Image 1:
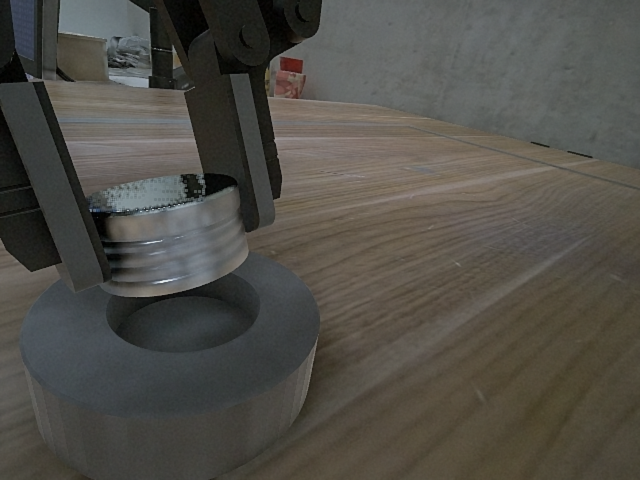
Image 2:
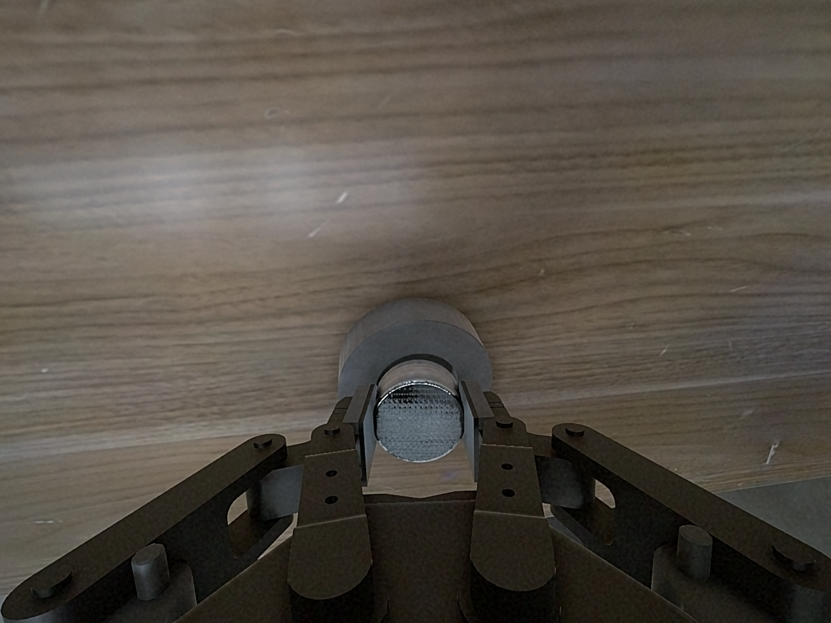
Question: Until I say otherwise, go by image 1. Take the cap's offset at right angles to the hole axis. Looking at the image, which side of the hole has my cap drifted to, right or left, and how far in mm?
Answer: Left, 2 mm
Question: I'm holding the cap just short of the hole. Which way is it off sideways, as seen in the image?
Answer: Left.
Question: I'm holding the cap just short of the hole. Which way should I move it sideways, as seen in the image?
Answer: Right.
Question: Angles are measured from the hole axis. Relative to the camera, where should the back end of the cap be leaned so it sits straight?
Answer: Toward the camera
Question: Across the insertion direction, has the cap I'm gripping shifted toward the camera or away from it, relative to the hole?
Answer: It has shifted away from the camera.
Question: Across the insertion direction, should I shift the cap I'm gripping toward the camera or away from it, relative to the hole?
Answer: I should shift it toward the camera.
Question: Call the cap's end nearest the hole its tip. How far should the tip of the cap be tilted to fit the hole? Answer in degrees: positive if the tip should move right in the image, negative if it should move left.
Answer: -12°
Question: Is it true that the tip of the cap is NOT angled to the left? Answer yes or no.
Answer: yes
